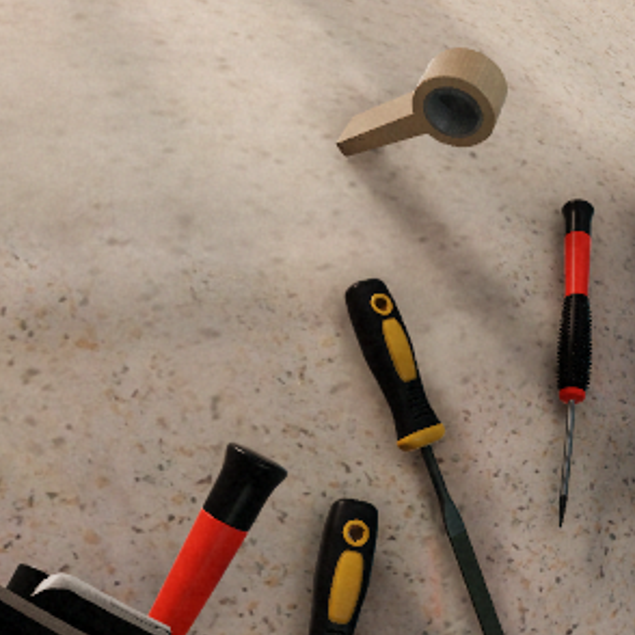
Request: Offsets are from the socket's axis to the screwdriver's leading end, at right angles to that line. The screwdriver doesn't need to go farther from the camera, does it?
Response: Yes, it does.

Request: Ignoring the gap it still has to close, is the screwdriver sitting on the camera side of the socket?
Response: Yes

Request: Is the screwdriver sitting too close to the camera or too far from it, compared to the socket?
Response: Too close

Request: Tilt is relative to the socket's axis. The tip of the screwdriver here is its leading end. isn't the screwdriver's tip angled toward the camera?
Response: yes
